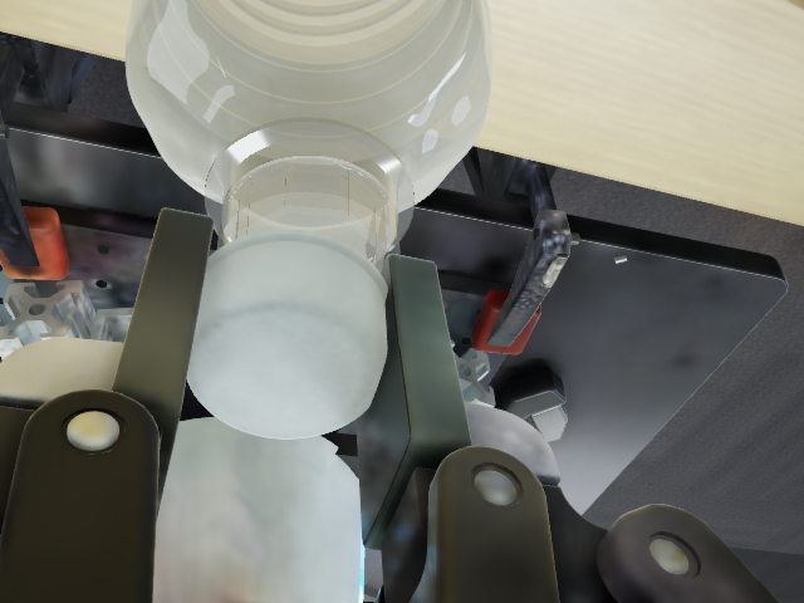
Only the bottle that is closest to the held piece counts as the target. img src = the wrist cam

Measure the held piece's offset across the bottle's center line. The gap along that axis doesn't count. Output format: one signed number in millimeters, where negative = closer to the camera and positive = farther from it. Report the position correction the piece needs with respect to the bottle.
-6.7
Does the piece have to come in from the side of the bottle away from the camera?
Yes
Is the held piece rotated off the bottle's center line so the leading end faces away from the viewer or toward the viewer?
away
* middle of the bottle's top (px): (309, 261)
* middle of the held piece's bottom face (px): (290, 314)
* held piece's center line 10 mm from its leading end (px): (287, 361)
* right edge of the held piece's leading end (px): (392, 317)
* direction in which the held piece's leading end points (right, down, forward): [-0.07, -0.61, 0.79]
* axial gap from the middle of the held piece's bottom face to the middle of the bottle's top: 4.0 mm
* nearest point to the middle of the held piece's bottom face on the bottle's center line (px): (308, 282)
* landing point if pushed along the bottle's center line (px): (291, 293)
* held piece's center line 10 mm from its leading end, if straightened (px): (287, 372)
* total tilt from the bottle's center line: 11 deg
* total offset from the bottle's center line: 7.2 mm
